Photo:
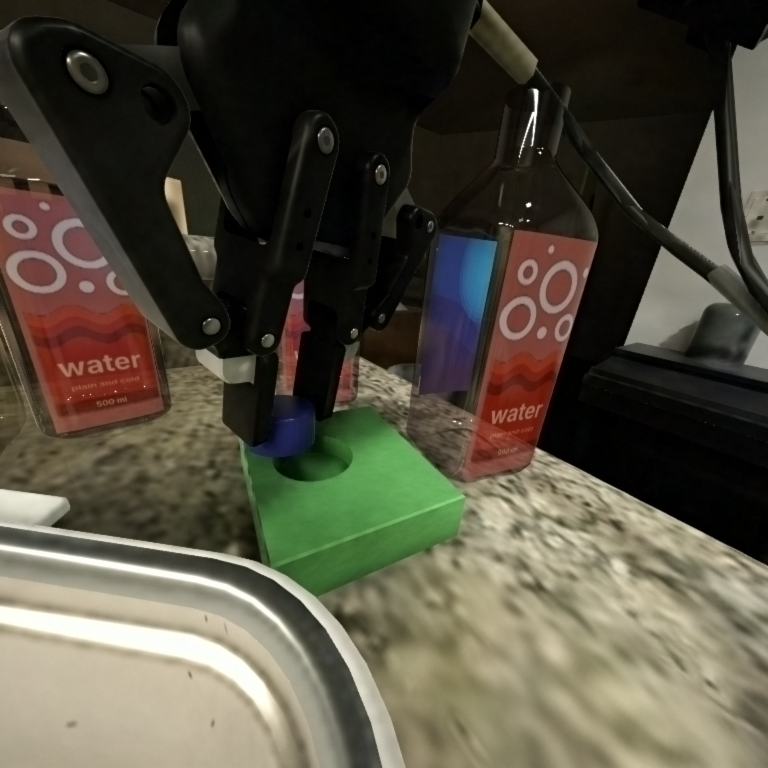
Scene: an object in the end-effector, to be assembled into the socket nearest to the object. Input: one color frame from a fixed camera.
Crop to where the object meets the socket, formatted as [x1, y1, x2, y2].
[160, 320, 440, 600]
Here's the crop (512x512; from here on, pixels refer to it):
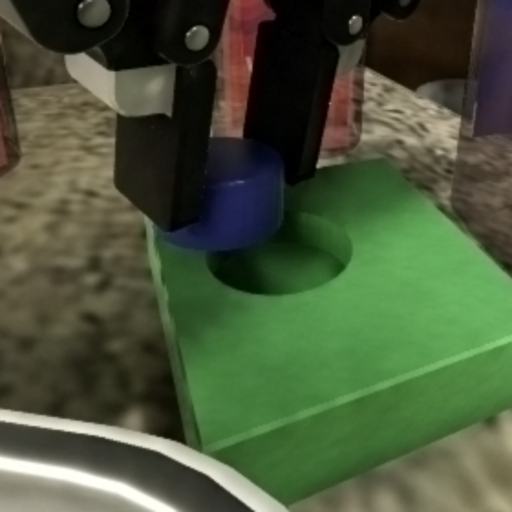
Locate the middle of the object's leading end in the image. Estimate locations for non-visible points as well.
[219, 218]
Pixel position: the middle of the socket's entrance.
[281, 248]
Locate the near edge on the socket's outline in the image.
[286, 294]
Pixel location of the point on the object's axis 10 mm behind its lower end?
[220, 181]
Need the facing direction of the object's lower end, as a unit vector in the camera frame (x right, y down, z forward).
[-0.11, 0.95, 0.30]
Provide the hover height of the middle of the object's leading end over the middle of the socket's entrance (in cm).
0.3
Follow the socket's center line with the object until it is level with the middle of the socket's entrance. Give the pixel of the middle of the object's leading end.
[220, 229]
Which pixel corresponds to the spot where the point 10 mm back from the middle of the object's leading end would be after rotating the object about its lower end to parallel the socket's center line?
[218, 182]
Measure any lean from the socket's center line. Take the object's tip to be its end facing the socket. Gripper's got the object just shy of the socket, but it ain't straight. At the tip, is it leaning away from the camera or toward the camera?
Toward
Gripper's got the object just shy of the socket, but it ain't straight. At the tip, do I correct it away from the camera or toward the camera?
Away
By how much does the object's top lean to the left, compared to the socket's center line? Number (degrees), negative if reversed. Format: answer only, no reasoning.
-3
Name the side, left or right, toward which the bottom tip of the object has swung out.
left
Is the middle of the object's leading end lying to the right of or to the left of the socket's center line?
Left
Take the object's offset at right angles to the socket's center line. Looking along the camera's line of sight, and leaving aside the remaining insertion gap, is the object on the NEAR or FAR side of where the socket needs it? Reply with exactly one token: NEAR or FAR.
FAR
